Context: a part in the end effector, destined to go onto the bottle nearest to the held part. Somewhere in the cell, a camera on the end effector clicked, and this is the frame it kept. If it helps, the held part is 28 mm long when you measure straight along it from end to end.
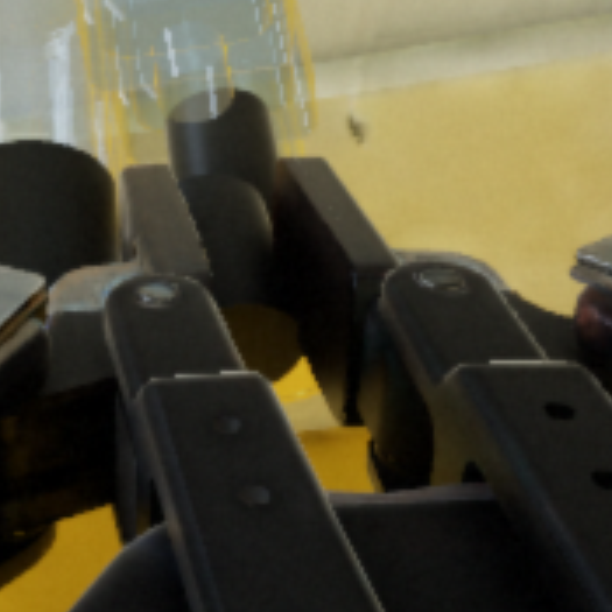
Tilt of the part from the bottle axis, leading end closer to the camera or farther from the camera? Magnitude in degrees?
Farther, 10°
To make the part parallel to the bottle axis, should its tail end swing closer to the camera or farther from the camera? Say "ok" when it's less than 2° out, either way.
Farther
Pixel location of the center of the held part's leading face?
[204, 221]
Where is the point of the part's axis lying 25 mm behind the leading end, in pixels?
[234, 339]
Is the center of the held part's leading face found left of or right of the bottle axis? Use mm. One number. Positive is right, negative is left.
-1.4
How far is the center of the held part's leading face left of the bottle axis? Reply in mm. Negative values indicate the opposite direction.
1.4
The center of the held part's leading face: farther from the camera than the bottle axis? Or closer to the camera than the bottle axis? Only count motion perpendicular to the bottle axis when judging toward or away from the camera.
Farther
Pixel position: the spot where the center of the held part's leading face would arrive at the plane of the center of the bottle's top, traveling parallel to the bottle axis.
[190, 126]
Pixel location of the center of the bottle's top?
[195, 97]
